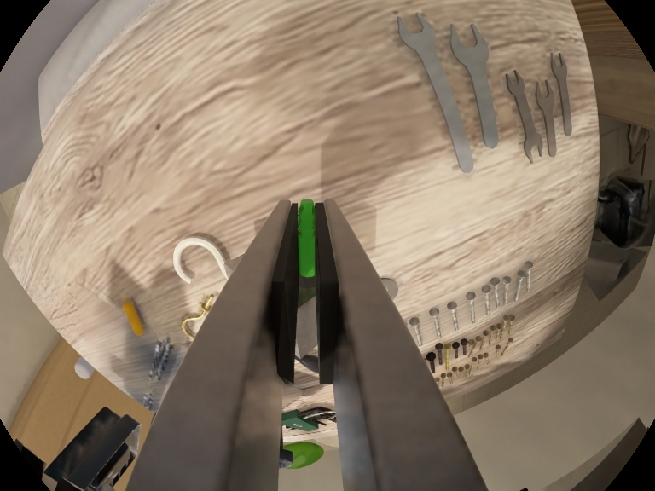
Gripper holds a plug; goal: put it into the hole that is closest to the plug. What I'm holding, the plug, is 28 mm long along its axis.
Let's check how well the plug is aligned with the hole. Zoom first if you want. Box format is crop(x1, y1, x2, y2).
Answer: crop(240, 200, 380, 340)
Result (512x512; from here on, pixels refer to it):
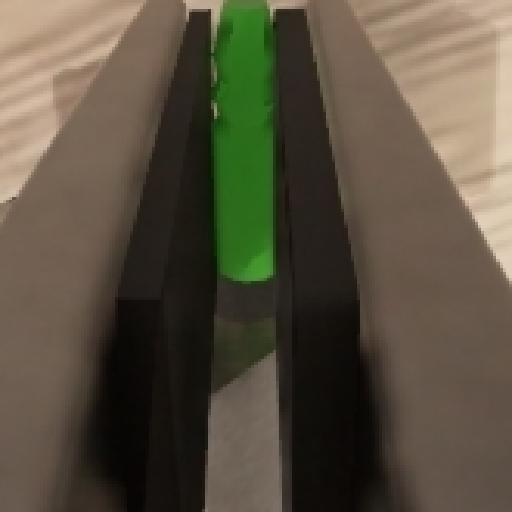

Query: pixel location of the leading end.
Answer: [248, 262]

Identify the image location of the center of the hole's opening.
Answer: [248, 295]

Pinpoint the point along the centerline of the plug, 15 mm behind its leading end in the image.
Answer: [246, 133]

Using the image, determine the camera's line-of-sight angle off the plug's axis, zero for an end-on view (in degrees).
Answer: 54

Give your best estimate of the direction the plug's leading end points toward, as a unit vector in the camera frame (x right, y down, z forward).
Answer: [-0.03, 0.87, 0.50]

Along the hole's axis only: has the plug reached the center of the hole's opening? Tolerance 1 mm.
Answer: No

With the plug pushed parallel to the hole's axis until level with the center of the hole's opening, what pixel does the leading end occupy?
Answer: [252, 295]

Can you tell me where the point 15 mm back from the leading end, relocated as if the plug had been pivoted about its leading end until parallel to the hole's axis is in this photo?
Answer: [235, 132]

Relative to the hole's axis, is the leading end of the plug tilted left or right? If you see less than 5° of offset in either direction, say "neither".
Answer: neither

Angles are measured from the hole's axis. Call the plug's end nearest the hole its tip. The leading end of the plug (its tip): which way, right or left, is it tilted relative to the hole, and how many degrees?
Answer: Left, 4°

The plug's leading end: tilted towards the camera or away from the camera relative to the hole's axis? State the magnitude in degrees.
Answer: 1° away

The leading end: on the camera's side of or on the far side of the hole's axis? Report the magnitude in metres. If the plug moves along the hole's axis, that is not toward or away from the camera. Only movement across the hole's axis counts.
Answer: 0.000 m
